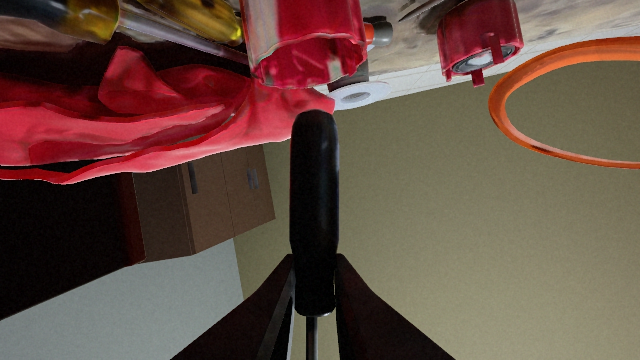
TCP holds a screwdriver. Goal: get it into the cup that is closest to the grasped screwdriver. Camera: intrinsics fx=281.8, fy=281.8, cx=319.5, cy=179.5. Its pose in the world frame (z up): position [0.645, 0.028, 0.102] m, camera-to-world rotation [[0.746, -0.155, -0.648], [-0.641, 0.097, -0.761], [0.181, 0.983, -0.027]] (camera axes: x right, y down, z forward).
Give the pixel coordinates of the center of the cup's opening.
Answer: (310, 66)
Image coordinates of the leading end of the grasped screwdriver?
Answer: (314, 112)
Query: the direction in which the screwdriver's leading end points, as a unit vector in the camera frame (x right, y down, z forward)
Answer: [0.00, -0.99, 0.12]
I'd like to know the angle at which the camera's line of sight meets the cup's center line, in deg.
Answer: 67 degrees
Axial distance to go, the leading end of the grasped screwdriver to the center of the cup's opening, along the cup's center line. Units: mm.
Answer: 20.0 mm
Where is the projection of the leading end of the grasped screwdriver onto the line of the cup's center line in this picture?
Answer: (318, 111)
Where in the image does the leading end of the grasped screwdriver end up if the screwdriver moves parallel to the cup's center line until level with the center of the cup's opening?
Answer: (306, 67)
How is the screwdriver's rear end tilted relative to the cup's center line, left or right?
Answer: left
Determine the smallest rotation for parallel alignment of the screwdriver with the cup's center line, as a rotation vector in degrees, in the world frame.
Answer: [11, 4, 0]
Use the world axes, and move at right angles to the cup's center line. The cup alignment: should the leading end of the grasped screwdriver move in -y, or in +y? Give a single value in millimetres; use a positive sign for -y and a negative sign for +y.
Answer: 1.5
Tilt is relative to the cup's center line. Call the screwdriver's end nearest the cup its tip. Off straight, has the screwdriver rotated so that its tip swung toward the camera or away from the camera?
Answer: Away from the camera
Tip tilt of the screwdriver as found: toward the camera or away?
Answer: As found, the tip is tilted 6° away from the camera.
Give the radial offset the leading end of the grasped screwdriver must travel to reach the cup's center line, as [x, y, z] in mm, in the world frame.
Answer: [1.2, -1.5, 0.0]
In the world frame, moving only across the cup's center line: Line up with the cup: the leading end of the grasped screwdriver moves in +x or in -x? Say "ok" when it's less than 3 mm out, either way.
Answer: ok
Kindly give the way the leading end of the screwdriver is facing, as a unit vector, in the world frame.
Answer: [0.07, -0.19, -0.98]
